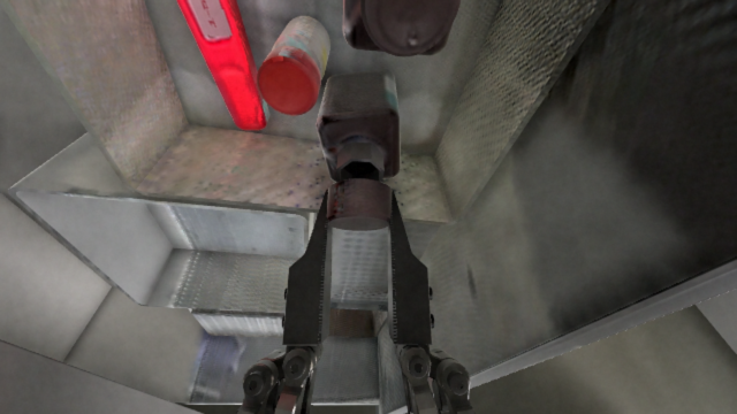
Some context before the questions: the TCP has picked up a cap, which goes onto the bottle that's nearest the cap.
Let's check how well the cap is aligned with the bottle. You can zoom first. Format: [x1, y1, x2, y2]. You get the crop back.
[280, 120, 410, 250]
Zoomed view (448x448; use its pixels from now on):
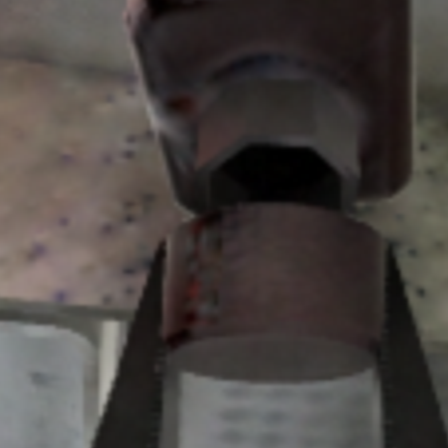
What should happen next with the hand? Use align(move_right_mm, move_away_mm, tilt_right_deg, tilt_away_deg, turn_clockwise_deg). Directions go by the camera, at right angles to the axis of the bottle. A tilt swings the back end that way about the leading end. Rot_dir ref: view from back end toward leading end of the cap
align(-0.2, -0.1, 1, -25, 0)
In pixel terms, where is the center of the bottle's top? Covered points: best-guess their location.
(276, 199)
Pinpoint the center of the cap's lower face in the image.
(277, 243)
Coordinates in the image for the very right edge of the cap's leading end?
(386, 246)
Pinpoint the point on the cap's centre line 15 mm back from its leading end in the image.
(275, 360)
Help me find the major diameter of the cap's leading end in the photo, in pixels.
218 px
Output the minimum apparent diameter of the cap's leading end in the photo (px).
77 px
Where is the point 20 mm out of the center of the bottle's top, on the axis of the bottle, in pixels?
(275, 314)
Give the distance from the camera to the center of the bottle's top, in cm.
12.3 cm
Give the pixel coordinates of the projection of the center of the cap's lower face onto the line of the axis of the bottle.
(275, 243)
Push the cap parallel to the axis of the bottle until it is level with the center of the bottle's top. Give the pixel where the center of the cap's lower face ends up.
(277, 199)
